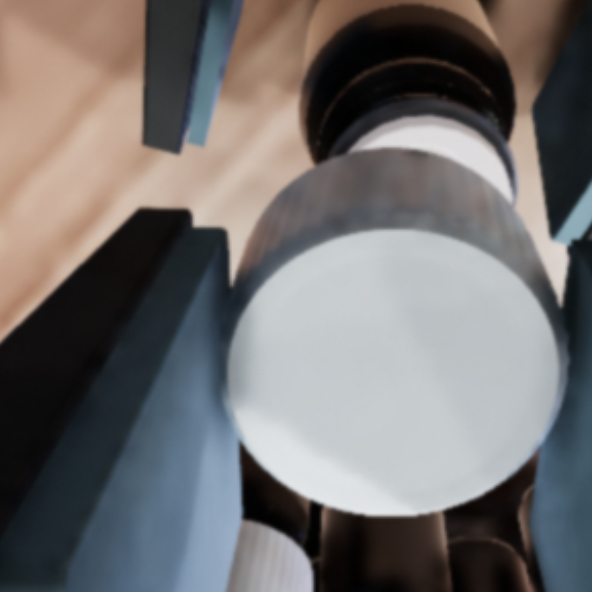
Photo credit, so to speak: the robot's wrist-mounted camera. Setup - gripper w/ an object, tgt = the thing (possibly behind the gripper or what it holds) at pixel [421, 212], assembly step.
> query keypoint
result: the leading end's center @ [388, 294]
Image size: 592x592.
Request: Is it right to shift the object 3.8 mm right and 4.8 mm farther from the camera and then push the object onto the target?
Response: Not yet. That move goes the wrong way. Swing the object's rear end 9 degrees farther from the camera, pivoting on its leading end. Shift the object 3.8 mm right and 4.8 mm closer to the camera. Then guide it straight on.
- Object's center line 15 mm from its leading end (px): [392, 378]
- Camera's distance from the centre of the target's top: 7.8 cm
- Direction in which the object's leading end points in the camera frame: [0.01, -0.47, 0.88]
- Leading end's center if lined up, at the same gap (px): [426, 243]
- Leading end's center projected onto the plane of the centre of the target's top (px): [386, 261]
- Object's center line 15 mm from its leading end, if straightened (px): [396, 403]
